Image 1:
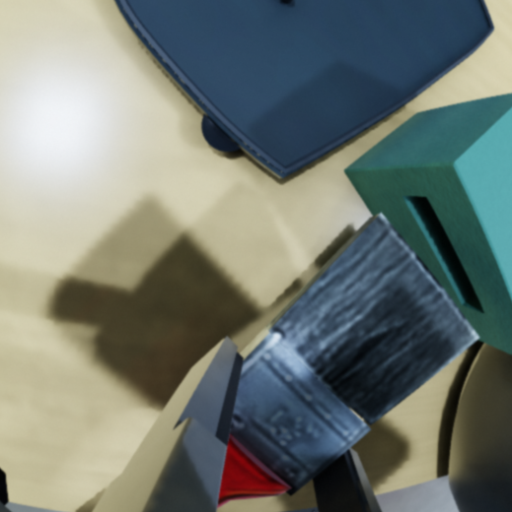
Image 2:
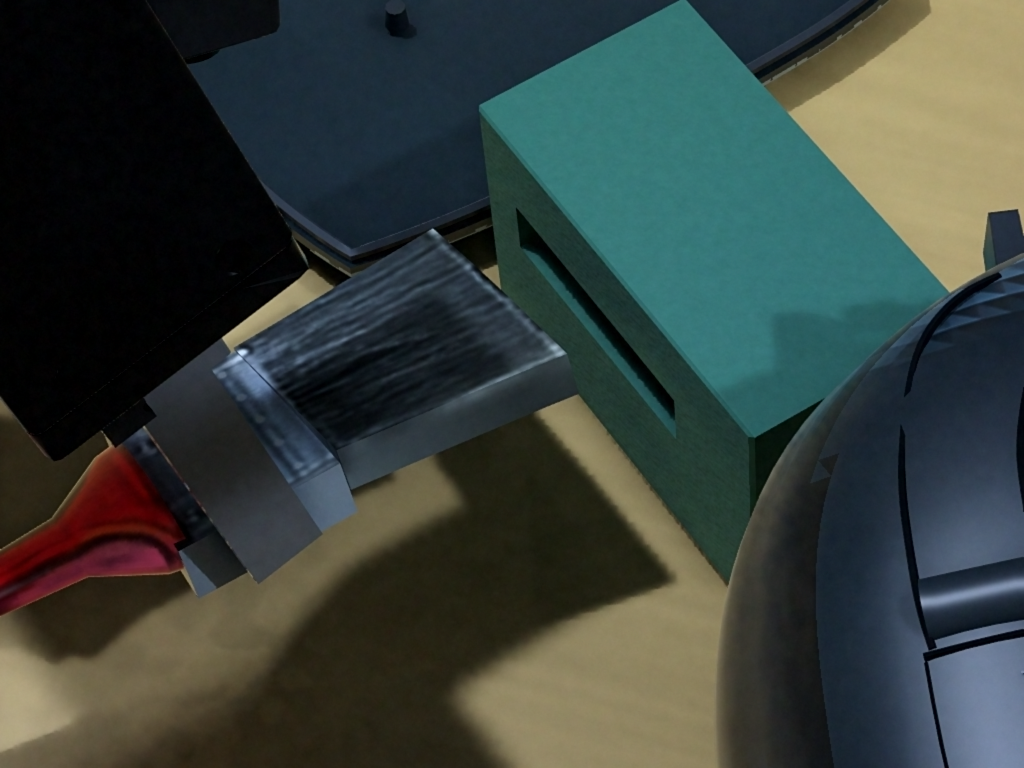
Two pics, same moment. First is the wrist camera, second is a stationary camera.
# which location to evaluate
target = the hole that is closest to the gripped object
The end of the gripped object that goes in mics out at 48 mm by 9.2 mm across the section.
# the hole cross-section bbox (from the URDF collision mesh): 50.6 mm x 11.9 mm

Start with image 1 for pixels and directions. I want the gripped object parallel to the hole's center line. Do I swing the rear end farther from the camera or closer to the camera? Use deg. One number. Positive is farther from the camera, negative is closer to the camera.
-1

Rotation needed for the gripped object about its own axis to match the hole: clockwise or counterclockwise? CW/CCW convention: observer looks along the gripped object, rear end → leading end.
Clockwise

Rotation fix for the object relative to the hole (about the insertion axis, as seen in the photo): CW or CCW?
CW
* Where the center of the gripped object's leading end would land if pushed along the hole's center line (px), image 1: (456, 247)
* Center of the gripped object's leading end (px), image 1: (428, 278)

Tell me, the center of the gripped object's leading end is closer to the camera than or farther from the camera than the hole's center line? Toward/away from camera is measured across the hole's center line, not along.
Closer

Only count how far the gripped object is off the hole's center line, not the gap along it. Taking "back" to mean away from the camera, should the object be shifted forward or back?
back

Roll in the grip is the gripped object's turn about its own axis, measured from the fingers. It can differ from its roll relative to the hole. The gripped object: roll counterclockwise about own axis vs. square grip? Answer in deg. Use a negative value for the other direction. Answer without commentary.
4
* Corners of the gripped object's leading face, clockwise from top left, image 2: (435, 226), (567, 352), (580, 393), (448, 266)
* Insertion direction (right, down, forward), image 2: [0.85, -0.47, 0.25]
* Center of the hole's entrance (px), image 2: (594, 320)
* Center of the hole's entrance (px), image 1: (447, 258)
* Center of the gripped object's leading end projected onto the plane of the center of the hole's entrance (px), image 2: (572, 271)
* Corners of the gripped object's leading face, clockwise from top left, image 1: (370, 216), (382, 211), (480, 337), (463, 333)

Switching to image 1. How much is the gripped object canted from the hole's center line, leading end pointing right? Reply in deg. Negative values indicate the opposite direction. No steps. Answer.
1
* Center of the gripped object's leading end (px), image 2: (505, 307)
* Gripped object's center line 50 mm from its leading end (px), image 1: (300, 403)
